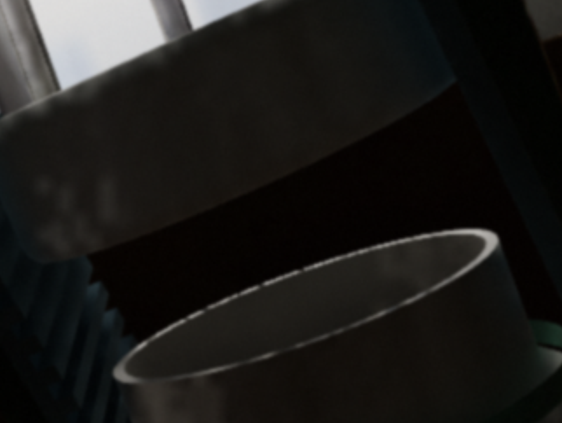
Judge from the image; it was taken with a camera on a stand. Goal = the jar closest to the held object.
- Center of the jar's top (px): (302, 302)
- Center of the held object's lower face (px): (246, 168)
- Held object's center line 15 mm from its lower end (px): (189, 40)
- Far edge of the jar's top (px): (290, 273)
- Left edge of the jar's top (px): (111, 371)
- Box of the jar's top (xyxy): [112, 228, 499, 383]
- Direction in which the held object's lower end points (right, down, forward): [0.41, 0.91, 0.03]
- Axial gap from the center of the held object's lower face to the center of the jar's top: 15.3 mm
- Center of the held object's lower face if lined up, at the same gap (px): (252, 167)
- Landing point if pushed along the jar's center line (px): (296, 301)
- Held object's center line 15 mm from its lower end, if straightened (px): (198, 36)
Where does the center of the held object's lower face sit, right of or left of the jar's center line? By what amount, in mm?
Left, 0.6 mm
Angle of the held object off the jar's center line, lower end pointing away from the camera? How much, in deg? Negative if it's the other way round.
0
